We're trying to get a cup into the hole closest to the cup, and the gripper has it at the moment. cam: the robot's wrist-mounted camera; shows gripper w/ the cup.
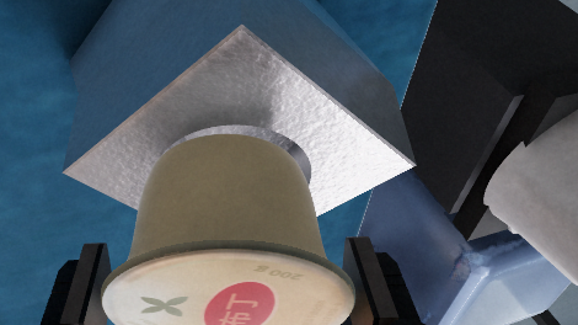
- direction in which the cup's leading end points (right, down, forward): [0.01, -0.79, 0.61]

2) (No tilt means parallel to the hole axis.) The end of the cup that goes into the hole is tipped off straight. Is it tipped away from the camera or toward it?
toward
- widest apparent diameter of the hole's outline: 156 px
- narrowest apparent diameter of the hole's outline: 96 px
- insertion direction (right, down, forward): [0.01, -0.77, 0.64]

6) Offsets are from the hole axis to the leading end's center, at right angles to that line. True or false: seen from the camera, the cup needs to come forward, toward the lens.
False

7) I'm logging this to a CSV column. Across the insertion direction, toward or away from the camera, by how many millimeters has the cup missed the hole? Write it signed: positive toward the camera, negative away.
21

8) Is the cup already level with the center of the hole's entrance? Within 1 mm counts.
no

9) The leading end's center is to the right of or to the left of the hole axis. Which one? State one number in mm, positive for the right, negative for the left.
-3
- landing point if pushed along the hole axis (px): (224,144)
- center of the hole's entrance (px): (233,178)
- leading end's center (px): (225,178)

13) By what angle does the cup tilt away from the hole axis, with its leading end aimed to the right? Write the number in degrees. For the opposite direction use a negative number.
0
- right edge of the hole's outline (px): (311,176)
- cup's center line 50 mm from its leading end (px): (227,310)
